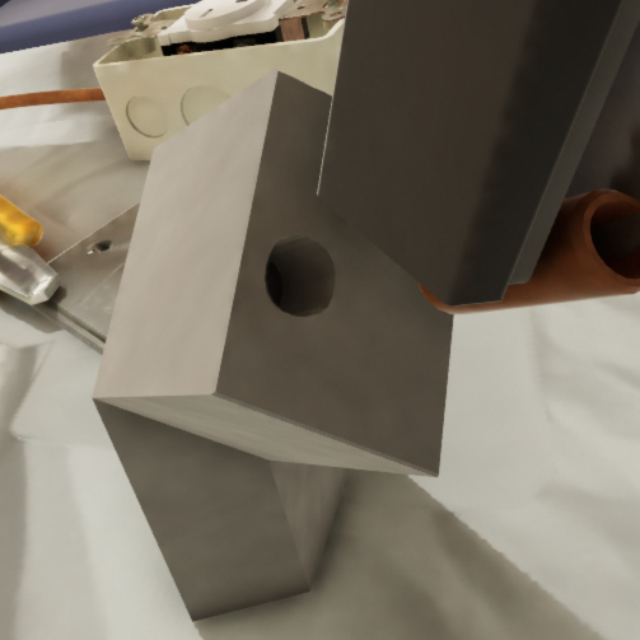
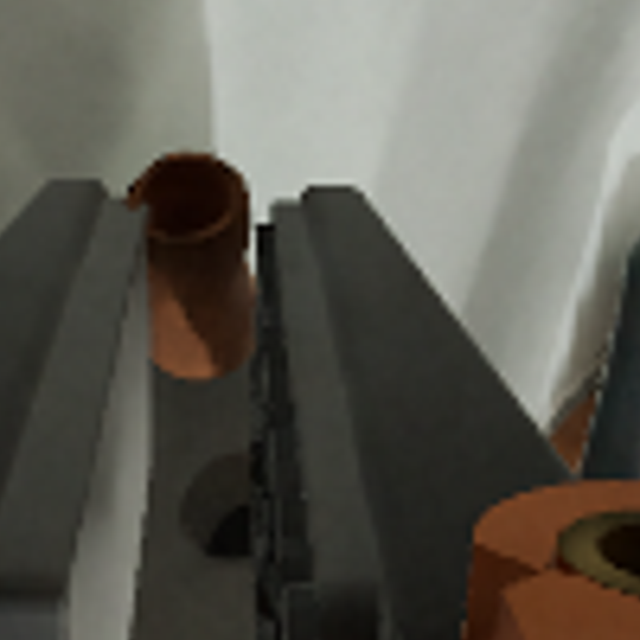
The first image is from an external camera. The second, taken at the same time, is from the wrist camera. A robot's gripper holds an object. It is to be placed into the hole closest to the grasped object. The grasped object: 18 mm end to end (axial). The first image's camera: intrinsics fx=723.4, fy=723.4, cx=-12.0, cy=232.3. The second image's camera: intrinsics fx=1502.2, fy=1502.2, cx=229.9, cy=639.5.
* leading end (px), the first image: (447, 273)
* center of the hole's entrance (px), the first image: (300, 275)
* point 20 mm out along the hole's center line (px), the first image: (430, 243)
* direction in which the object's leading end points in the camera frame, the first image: [-0.17, 0.21, 0.96]
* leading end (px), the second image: (207, 339)
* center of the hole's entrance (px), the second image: (242, 504)
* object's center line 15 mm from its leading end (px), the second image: (190, 219)
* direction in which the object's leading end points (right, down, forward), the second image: [0.06, 0.36, 0.93]
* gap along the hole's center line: 22 mm
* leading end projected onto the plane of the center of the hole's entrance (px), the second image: (254, 469)
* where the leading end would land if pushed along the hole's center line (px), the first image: (298, 302)
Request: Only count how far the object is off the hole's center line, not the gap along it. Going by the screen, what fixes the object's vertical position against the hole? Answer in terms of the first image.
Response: Bring it higher
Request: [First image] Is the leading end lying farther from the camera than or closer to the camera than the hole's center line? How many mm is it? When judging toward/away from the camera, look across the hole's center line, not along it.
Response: closer, 2 mm
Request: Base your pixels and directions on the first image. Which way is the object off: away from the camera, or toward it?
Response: toward
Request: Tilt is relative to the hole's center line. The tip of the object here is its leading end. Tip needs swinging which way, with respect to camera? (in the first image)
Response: Toward the camera.
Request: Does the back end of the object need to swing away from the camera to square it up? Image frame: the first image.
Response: Yes
